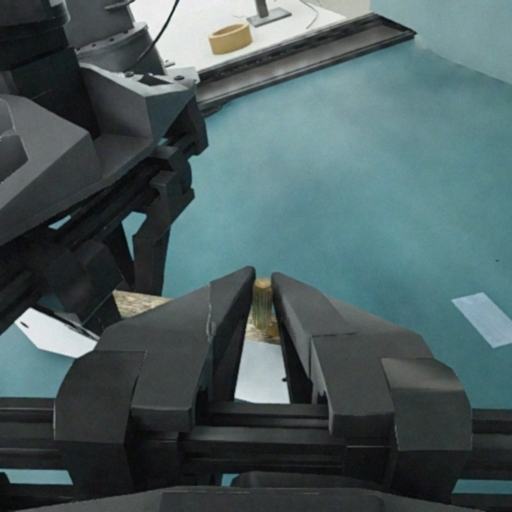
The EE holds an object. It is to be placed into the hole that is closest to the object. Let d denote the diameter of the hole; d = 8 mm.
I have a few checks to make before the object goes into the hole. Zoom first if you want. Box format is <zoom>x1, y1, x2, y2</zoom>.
<zoom>200, 260, 300, 360</zoom>
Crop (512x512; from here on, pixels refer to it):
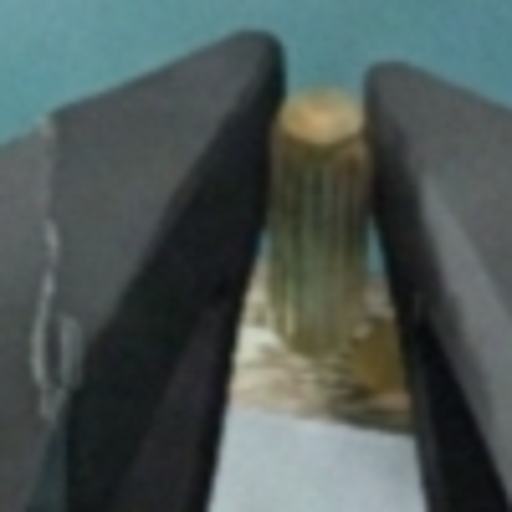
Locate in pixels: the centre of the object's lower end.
(315, 333)
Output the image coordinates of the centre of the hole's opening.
(400, 353)
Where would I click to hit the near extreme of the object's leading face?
(325, 367)
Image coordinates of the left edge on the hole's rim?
(353, 371)
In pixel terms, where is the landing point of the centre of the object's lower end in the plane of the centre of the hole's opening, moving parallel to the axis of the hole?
(319, 345)
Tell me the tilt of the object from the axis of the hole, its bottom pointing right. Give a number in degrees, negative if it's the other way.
-15
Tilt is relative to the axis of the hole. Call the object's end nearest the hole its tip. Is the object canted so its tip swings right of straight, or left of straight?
Left
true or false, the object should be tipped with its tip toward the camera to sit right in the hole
true
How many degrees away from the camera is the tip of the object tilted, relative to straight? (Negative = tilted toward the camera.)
6°
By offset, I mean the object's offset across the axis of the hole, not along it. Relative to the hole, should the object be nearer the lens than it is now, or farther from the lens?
Nearer
